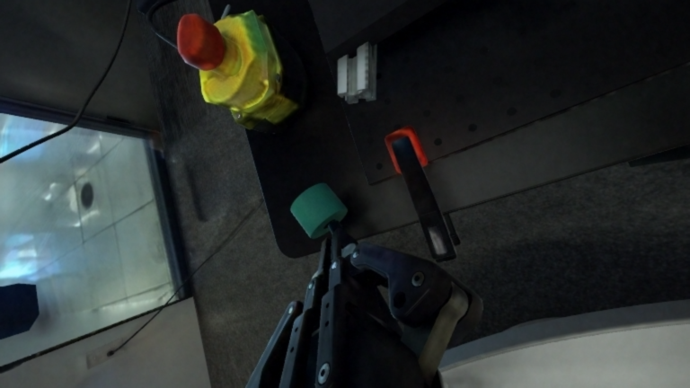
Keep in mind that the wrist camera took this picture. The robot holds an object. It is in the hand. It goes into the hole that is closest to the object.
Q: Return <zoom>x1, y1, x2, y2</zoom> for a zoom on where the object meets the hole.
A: <zoom>290, 160, 390, 260</zoom>
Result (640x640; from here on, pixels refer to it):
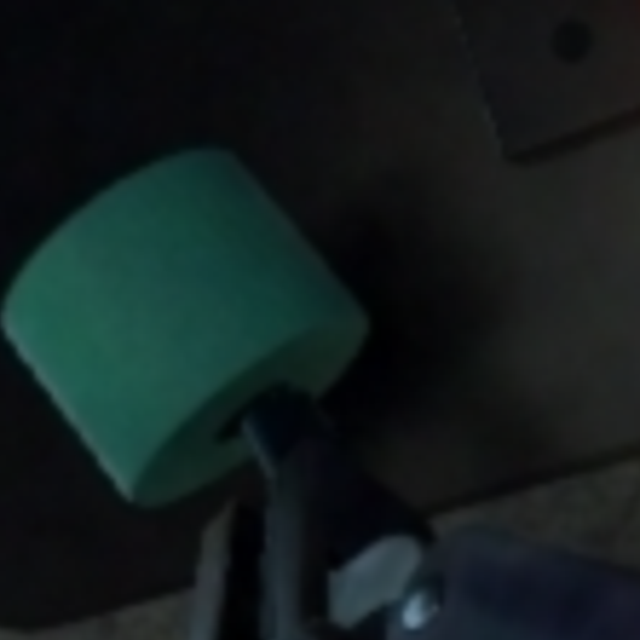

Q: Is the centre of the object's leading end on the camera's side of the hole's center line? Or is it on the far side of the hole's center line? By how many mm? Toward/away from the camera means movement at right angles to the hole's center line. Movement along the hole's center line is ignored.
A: Hard to tell from this view: somewhere between 9.0 mm to the camera's side and 4.0 mm to the far side. I'd look again from closer, or from another side.

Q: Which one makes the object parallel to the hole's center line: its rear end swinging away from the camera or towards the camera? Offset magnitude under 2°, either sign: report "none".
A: Away

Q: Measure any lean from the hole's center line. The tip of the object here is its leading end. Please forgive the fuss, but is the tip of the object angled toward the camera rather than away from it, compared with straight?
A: No

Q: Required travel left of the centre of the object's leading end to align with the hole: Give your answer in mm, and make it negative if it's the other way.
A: +2.3

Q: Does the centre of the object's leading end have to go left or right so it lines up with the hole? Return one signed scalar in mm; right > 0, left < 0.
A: -2.3
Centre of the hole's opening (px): (253,411)
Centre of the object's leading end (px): (277,412)
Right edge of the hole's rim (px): (291,381)
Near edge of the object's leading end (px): (267,396)
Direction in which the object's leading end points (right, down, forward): [-0.46, -0.71, 0.54]
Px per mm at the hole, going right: 7.9
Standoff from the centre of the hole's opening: 1.9 mm
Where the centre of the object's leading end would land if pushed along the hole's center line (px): (268,401)
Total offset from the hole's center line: 2.4 mm
